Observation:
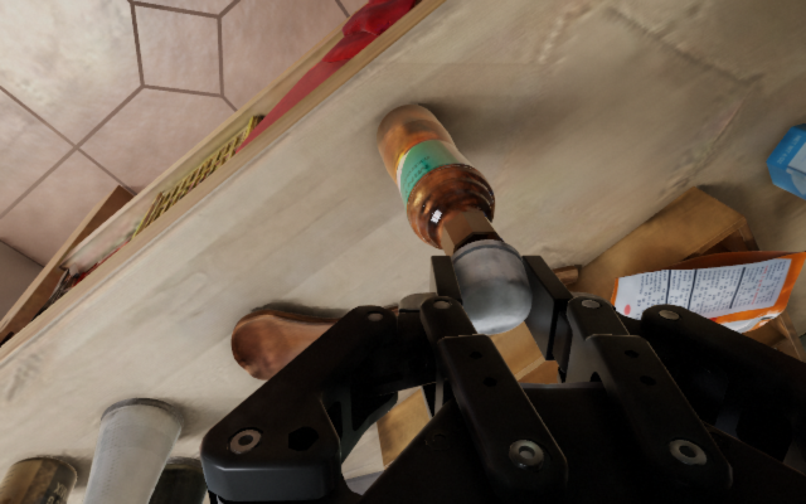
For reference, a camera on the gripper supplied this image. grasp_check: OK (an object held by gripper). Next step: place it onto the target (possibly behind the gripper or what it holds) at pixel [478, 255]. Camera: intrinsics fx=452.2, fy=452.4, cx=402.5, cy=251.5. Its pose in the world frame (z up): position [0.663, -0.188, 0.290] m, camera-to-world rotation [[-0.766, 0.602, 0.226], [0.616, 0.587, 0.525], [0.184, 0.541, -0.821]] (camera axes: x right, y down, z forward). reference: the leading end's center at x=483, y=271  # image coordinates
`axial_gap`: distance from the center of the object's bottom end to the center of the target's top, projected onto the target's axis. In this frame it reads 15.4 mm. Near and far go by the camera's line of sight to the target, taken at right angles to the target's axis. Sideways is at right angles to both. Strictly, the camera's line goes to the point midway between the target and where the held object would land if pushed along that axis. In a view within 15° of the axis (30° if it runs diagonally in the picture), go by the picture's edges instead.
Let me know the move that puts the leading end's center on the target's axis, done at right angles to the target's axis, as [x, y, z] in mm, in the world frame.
[-0.7, 4.7, 0.0]

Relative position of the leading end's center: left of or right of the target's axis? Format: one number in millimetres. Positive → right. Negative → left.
-1

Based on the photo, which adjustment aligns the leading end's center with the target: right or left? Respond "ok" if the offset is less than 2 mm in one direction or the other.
ok

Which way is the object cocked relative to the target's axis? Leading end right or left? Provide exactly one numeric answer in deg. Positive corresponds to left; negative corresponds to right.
-10

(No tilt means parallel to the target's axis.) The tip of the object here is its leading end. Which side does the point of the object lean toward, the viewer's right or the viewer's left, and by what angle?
The viewer's right, 10°

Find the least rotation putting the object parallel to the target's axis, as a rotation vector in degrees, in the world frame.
[-4, -9, 0]

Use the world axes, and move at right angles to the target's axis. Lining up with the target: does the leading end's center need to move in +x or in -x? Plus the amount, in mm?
-x, 1 mm

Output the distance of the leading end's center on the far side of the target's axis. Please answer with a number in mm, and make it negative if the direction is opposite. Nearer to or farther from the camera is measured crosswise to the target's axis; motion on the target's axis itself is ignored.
-5

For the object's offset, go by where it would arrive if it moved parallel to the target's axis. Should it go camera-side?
No.
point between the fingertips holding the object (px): x=483, y=279
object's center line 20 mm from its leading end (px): x=493, y=308
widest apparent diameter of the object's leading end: 79 px
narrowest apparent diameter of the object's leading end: 60 px
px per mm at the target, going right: 2.5
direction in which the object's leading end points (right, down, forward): [-0.01, -0.59, 0.81]
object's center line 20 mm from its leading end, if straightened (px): x=503, y=305
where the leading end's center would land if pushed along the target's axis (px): x=471, y=249
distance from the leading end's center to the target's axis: 5 mm
